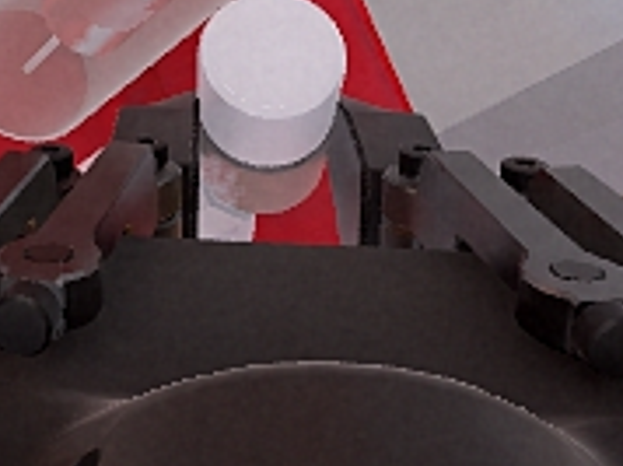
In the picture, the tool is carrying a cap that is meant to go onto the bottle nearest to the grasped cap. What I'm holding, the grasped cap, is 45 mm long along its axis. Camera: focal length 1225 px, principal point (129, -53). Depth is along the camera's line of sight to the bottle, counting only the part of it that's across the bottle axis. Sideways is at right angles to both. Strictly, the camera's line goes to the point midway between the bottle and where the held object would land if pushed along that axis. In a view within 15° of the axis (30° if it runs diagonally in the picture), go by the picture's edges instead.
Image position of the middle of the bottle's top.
(236, 170)

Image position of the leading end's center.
(259, 152)

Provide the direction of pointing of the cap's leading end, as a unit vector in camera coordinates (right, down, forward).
[0.04, 0.51, 0.86]

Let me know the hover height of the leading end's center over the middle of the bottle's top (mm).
9 mm

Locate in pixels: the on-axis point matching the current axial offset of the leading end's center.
(260, 155)

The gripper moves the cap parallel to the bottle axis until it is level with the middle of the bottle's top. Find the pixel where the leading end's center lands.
(235, 167)

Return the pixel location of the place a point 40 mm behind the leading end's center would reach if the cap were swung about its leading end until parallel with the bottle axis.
(382, 79)

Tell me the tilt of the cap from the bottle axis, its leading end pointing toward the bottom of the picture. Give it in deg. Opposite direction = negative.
16

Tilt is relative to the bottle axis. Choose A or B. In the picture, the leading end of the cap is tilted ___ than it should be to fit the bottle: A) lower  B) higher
A

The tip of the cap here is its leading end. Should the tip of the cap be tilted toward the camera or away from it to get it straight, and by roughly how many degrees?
Toward the camera, 23°

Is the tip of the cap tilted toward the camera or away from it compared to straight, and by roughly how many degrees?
Away from the camera, 23°
